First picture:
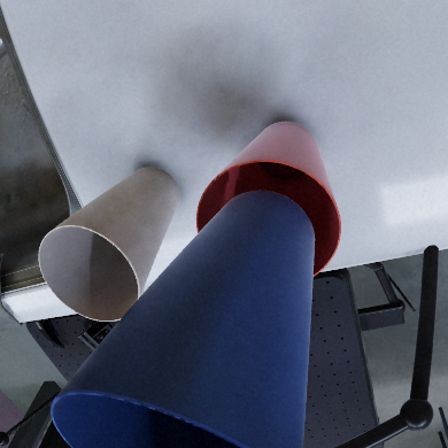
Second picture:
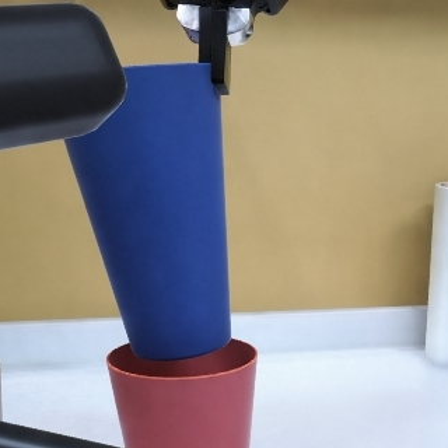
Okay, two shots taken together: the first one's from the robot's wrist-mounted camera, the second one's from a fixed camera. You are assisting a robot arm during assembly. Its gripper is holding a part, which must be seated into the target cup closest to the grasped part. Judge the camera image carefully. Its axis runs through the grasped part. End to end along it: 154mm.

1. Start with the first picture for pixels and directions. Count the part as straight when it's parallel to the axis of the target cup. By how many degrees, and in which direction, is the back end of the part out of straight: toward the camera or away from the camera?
3°, away from the camera
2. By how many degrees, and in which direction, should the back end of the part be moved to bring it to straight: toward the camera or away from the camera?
3°, toward the camera
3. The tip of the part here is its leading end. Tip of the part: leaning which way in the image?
Right
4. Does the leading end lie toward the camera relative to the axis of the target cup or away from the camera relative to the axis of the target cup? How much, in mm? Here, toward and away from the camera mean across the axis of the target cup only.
Toward, 0.4 mm
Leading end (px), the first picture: (266, 233)
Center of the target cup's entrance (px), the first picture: (267, 229)
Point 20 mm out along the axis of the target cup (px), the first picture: (263, 246)
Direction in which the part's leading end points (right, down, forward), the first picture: [0.17, -0.58, 0.80]
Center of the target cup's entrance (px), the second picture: (183, 354)
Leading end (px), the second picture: (182, 345)
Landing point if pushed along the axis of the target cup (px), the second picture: (183, 354)
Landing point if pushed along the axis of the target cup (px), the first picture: (267, 228)
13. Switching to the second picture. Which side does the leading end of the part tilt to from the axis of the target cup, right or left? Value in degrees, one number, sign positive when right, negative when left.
6
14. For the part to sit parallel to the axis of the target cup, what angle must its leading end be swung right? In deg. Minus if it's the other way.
-6
